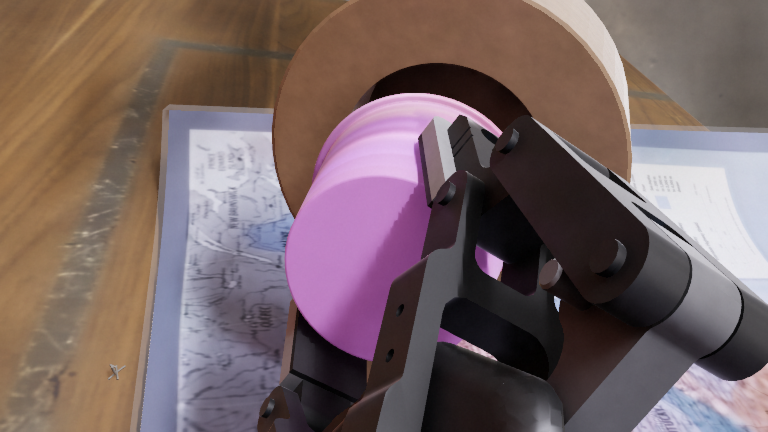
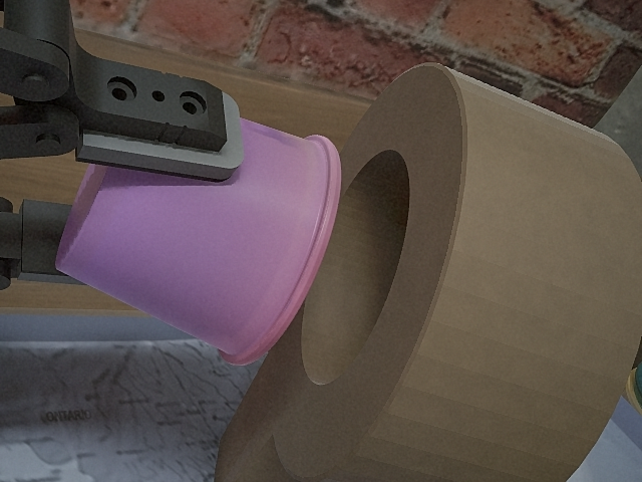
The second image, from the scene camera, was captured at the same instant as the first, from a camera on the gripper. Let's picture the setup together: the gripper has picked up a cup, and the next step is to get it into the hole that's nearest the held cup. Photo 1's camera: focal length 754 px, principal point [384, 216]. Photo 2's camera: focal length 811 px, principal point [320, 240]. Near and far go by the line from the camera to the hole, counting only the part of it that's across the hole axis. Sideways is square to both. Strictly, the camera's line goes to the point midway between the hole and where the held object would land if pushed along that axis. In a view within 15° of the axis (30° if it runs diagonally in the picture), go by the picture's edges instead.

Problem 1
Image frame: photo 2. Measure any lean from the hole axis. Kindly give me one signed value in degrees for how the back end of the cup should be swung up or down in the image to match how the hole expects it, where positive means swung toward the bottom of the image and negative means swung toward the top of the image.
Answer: +3.8°
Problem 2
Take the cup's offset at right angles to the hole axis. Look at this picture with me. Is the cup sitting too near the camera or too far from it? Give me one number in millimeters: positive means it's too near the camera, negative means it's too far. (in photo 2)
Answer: -4.0 mm
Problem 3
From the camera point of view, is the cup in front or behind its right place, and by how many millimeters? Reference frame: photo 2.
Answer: Behind, 4.0 mm
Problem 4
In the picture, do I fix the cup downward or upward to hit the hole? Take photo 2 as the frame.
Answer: Fix it upward in the picture.
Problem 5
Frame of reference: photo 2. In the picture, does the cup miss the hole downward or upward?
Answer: It misses downward in the picture.
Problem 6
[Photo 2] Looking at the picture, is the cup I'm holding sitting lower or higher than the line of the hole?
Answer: lower
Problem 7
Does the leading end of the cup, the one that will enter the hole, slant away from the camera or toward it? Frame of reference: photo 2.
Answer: away
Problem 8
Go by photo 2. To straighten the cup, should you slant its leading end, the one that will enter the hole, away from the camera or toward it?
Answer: toward
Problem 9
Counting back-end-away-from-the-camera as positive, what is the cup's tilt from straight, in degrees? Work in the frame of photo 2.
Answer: -5.2 degrees
